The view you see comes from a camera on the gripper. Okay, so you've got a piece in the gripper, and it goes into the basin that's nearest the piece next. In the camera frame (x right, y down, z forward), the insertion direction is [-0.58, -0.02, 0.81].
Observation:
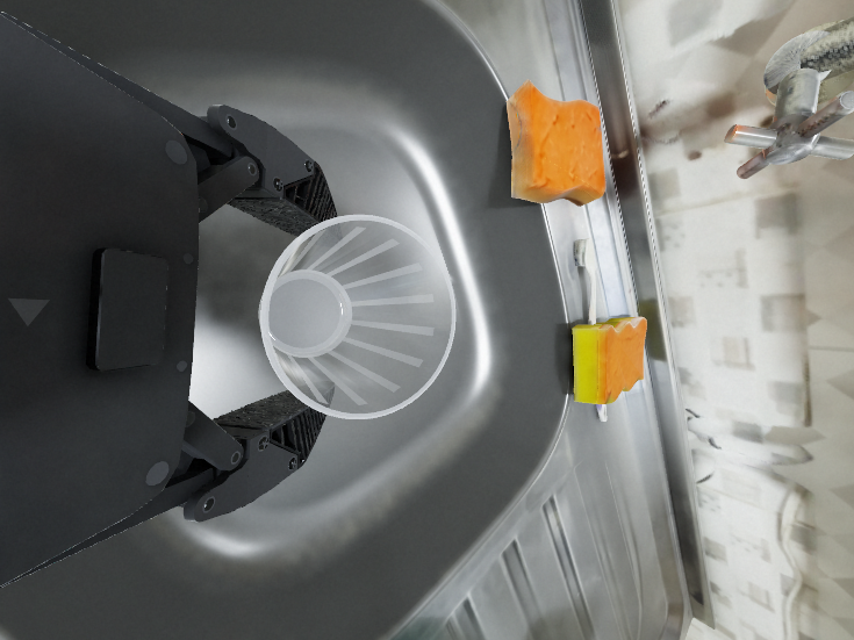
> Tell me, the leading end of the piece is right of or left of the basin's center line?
left
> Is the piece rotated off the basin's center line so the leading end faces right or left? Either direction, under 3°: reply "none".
none
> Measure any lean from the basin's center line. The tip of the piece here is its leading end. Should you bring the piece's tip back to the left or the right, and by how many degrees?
The right, 1.8°
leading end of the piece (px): (305, 313)
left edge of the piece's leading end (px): (260, 314)
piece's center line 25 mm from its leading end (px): (314, 313)
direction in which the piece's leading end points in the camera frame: [-0.61, -0.01, 0.80]
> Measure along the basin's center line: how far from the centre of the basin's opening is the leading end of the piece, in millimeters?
Can't tell exactly at this size: probably 0 to 24 mm. A closer look would help.
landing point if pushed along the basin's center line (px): (302, 313)
